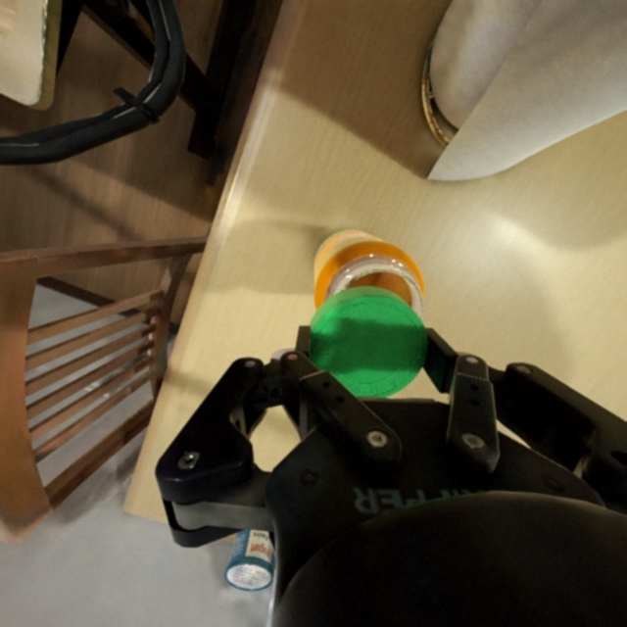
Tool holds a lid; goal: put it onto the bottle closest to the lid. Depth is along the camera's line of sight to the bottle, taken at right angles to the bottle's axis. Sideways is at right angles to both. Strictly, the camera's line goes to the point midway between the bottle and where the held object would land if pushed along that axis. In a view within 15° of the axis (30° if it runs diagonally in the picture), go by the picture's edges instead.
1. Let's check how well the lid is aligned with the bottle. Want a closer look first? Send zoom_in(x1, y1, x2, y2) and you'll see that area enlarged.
zoom_in(280, 240, 500, 460)
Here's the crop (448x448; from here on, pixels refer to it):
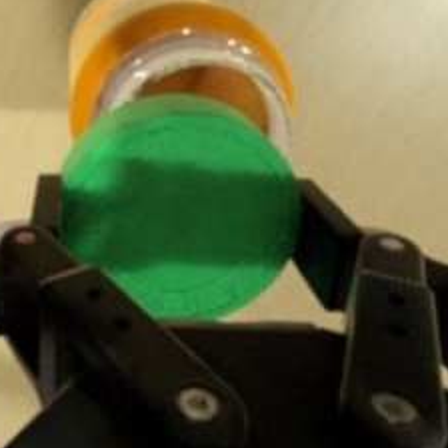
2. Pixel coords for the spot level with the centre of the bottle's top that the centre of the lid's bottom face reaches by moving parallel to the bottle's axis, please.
(159, 182)
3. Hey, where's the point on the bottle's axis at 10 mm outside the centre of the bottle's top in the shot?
(208, 161)
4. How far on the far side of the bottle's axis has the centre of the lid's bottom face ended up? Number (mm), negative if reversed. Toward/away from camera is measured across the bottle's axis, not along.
3.9
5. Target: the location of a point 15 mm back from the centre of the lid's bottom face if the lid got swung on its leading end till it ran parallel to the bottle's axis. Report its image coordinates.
(175, 224)
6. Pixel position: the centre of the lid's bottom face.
(167, 201)
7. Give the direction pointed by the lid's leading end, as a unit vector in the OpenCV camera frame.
[0.00, -0.37, 0.93]
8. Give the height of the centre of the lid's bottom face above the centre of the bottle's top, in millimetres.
14.5 mm
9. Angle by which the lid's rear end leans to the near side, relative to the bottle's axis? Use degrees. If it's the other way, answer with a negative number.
-1
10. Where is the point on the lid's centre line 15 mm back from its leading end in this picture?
(176, 225)
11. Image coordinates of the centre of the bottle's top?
(201, 150)
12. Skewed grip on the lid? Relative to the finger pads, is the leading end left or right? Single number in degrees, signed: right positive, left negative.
-1
